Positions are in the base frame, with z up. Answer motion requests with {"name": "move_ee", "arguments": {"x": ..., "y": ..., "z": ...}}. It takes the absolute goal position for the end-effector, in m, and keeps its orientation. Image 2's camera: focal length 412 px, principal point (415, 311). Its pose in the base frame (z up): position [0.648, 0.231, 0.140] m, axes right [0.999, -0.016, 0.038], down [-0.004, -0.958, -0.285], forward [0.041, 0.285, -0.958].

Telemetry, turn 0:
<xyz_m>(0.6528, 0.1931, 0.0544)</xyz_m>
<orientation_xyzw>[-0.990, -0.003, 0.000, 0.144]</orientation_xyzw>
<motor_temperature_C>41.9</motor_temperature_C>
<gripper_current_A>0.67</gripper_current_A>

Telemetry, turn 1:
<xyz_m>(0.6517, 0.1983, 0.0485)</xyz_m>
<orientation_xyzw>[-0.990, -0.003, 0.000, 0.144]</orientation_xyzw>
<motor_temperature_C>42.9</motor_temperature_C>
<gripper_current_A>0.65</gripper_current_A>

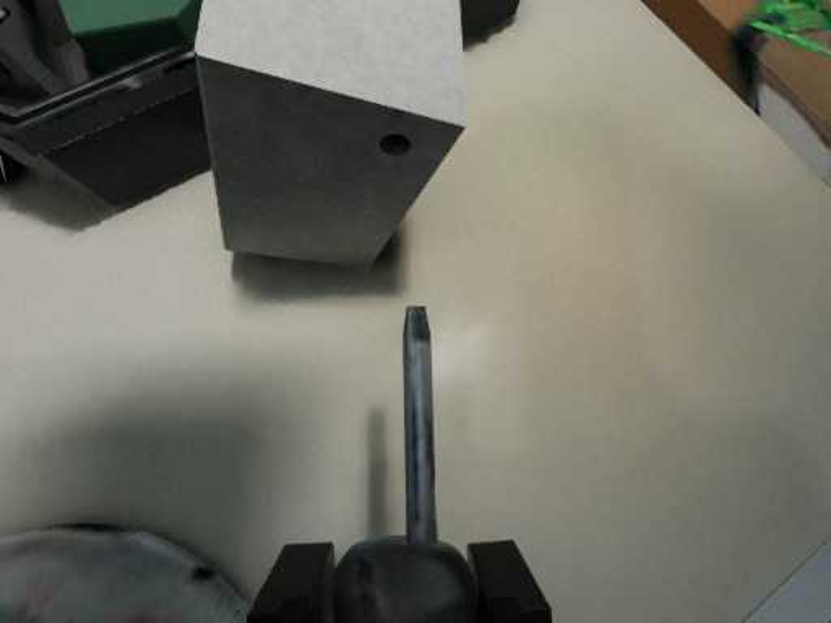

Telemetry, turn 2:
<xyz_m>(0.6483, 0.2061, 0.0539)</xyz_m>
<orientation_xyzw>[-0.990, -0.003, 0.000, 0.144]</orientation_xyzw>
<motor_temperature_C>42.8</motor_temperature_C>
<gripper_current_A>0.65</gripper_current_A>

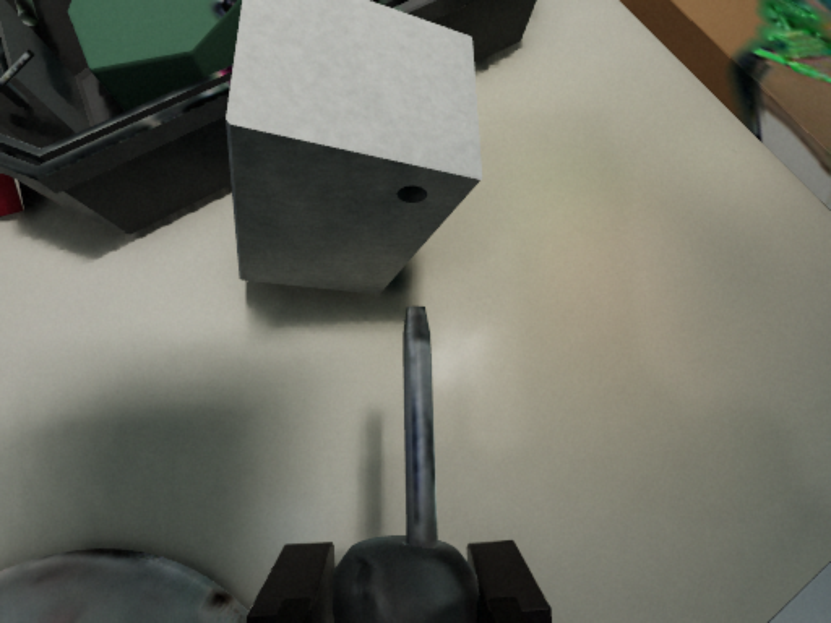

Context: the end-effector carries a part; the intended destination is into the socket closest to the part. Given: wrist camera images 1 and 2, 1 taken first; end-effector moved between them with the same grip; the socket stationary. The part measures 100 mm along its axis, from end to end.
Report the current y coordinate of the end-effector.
0.2061
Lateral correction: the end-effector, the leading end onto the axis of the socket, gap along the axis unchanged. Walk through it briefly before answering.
Now at (0.6483, 0.2061, 0.0539)
Move by (-0.0003, 0.0000, -0.0025)
x: 0.6483 - 0.0003 = 0.6480
y: 0.2061 + 0.0000 = 0.2061
z: 0.0539 - 0.0025 = 0.0514
Final answer: {"name": "move_ee", "arguments": {"x": 0.6480, "y": 0.2061, "z": 0.0514}}
